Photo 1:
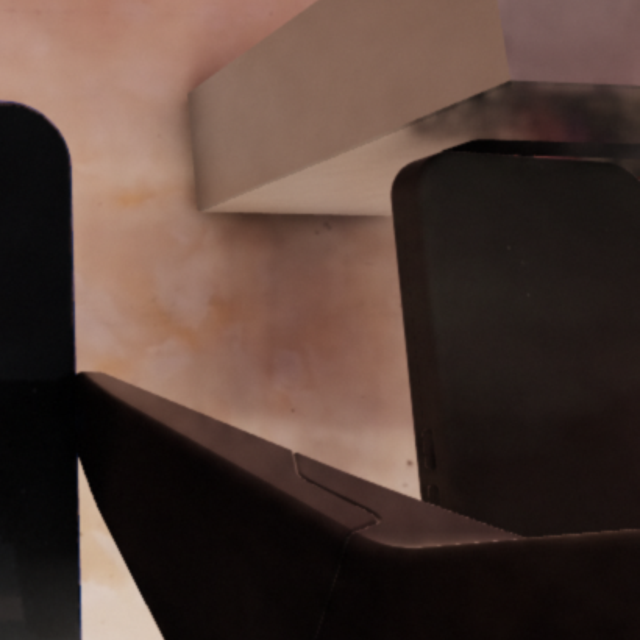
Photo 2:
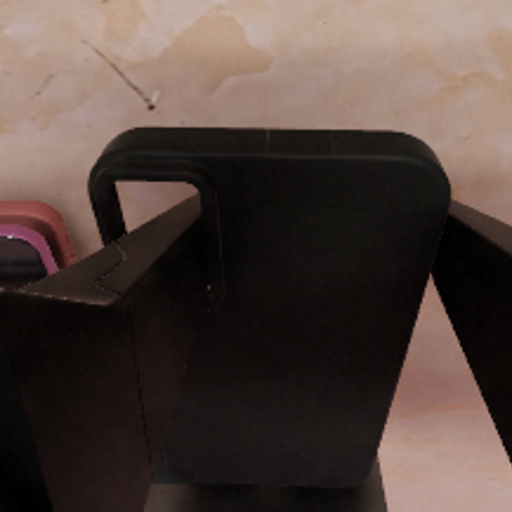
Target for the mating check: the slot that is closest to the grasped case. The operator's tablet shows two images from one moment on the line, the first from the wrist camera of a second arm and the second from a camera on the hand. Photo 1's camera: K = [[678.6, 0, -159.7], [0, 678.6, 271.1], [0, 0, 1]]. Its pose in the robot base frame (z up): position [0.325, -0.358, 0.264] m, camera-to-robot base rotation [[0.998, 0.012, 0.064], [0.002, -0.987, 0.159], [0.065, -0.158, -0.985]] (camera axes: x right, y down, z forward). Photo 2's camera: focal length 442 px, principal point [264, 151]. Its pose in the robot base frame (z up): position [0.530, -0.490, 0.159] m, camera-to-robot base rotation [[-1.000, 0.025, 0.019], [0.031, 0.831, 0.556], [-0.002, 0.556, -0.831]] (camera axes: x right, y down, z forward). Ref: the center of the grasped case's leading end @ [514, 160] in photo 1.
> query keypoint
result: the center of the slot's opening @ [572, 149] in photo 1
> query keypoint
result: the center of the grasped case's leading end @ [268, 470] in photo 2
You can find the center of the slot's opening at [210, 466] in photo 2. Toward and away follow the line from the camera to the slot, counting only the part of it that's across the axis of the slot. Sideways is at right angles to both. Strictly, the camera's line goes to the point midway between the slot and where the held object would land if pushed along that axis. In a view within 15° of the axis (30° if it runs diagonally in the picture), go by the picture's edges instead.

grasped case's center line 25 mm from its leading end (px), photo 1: [525, 243]
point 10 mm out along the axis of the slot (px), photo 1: [578, 181]
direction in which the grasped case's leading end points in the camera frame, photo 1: [0.03, -0.99, 0.15]
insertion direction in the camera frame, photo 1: [0.00, -0.99, 0.16]
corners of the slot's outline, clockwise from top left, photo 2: [119, 449], [305, 449], [307, 485], [110, 484]
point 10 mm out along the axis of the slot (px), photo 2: [207, 455]
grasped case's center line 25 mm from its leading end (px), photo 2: [268, 439]
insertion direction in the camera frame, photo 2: [0.03, 0.83, 0.56]
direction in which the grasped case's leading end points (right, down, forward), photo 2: [0.01, 0.83, 0.55]
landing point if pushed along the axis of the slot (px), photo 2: [268, 475]
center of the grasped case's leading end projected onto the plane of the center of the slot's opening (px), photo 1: [512, 144]
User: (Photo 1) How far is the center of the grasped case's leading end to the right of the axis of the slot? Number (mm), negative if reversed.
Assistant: -12.1
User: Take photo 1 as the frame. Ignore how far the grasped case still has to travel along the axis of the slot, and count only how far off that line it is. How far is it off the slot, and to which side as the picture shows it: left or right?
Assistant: 12.1 mm to the left
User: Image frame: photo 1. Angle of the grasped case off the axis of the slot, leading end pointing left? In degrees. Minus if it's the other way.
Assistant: -1
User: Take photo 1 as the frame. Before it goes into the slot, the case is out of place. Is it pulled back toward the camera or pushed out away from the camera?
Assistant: Pulled back
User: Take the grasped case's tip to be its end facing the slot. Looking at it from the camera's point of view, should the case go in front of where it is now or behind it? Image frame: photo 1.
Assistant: behind
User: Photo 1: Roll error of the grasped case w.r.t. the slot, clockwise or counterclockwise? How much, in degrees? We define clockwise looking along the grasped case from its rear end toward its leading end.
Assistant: 2 deg clockwise
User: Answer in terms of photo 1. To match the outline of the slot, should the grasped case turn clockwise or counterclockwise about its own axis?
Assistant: counterclockwise
